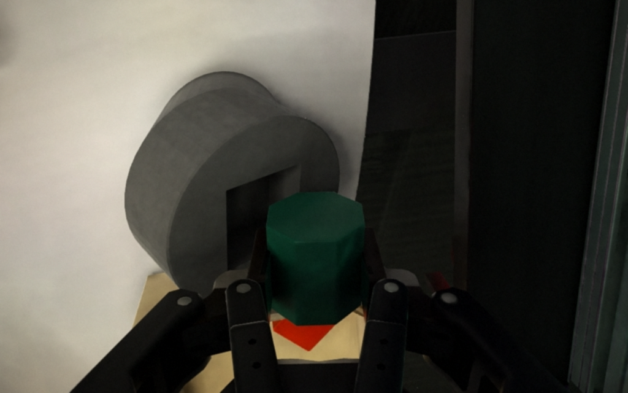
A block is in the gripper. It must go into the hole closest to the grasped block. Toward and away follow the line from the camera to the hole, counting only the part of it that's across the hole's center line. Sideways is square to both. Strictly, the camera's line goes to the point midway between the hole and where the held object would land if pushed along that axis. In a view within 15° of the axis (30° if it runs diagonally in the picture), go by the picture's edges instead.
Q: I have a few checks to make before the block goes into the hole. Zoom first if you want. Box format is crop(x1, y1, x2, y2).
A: crop(210, 110, 430, 330)
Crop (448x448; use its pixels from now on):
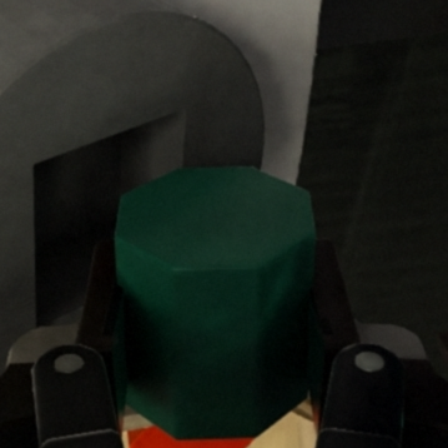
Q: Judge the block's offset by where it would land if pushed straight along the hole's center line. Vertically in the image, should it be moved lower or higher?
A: Higher
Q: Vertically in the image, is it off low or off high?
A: Low
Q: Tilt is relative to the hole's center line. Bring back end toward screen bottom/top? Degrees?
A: Toward screen bottom, 7°
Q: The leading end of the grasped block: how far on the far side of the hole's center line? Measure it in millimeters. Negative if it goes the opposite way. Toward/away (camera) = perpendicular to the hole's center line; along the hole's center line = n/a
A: 3.9
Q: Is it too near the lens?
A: No
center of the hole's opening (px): (111, 218)
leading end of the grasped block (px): (152, 263)
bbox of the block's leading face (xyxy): [113, 164, 185, 359]
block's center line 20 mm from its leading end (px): (220, 302)
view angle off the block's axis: 51°
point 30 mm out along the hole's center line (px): (203, 288)
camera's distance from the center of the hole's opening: 21.8 cm
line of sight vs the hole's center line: 49°
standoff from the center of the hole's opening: 13.3 mm
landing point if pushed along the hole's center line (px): (114, 233)
